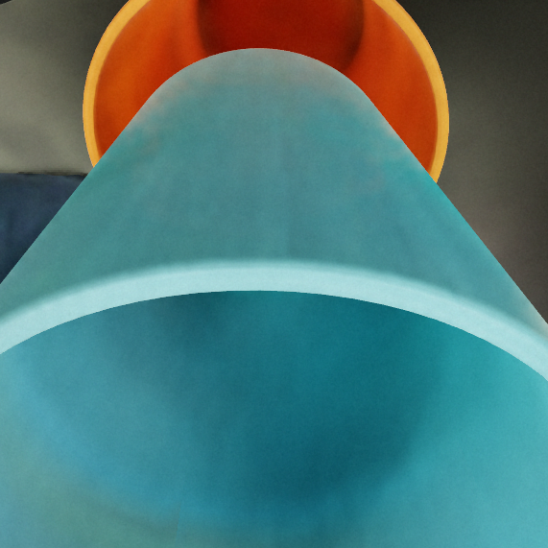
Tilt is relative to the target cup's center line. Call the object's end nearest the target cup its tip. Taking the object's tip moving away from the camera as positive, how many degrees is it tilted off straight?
2°

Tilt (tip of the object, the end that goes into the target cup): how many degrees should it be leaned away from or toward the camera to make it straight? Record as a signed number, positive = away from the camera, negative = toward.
-2°

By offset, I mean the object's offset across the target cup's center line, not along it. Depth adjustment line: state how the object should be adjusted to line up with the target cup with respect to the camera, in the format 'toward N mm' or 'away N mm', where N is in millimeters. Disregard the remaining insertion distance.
toward 2.9 mm

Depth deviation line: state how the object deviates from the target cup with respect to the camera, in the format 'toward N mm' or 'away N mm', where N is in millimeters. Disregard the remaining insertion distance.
away 2.9 mm

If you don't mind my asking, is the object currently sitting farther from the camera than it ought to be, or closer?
farther

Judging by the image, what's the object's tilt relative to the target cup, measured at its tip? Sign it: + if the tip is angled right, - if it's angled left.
-4°

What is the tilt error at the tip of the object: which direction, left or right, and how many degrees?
Left, 4°
